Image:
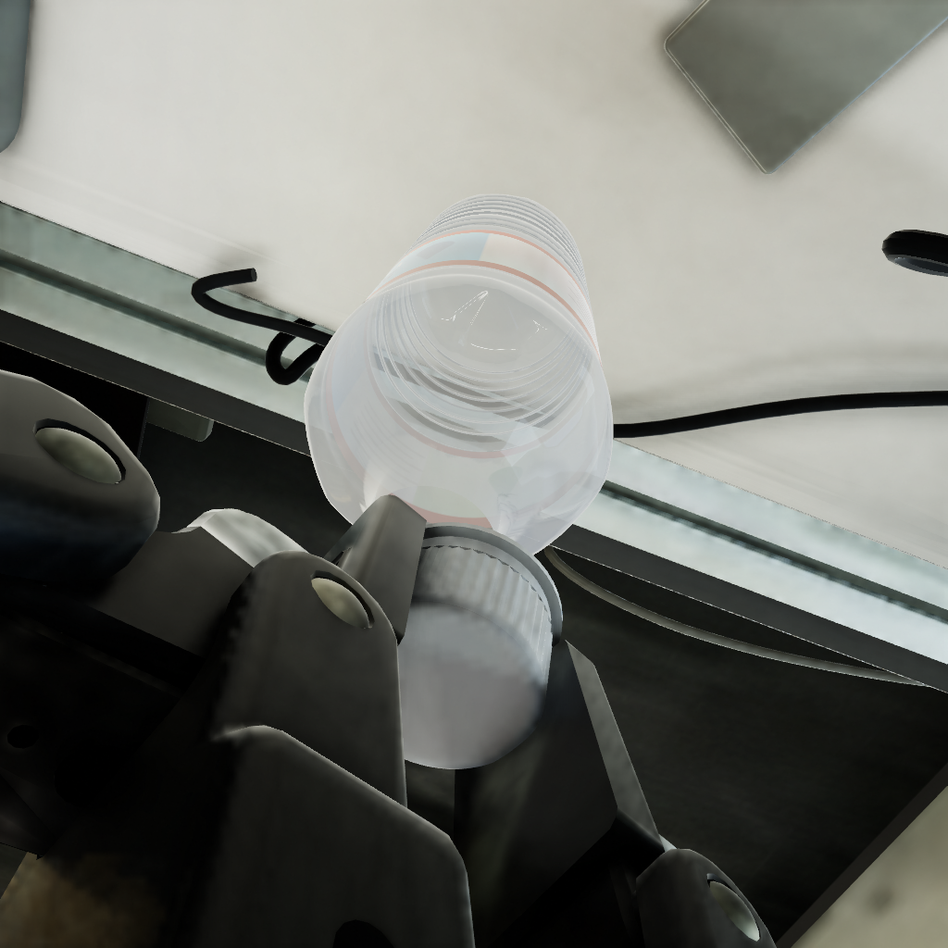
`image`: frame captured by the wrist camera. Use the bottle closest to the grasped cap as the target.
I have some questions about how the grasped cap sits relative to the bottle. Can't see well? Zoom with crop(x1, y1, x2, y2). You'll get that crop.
crop(240, 280, 660, 700)
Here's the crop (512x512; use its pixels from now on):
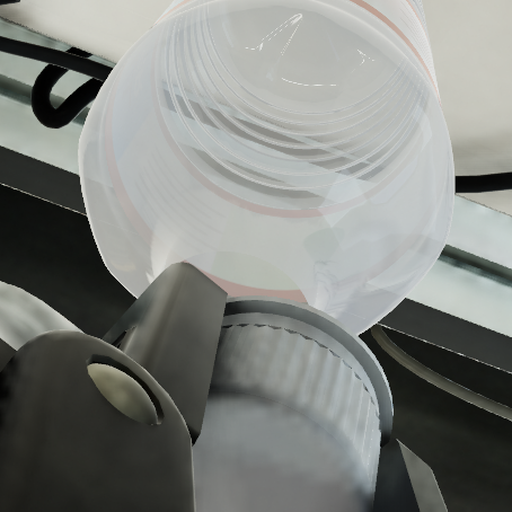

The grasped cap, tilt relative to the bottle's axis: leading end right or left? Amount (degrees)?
right, 5°

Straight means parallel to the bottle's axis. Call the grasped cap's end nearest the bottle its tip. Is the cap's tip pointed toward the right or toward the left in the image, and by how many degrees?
Toward the right, 5°

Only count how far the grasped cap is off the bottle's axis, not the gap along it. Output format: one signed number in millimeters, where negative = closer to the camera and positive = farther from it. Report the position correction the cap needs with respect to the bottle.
4.4

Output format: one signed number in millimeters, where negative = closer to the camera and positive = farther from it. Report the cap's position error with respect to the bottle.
-4.4

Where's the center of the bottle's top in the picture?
(241, 280)

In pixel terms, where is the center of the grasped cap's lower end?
(269, 402)

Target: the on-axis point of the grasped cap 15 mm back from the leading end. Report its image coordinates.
(240, 492)

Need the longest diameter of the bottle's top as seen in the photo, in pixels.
165 px

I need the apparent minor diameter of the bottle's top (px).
141 px

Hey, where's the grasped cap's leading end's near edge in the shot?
(293, 297)

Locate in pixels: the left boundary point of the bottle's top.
(160, 263)

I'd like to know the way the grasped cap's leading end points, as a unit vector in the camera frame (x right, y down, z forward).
[0.17, -0.42, 0.89]

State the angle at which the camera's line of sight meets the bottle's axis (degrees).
31°

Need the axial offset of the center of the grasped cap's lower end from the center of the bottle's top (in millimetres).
32.1 mm

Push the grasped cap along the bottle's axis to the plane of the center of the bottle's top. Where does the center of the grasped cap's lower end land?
(292, 264)

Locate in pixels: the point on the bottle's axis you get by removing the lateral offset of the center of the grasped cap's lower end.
(204, 420)
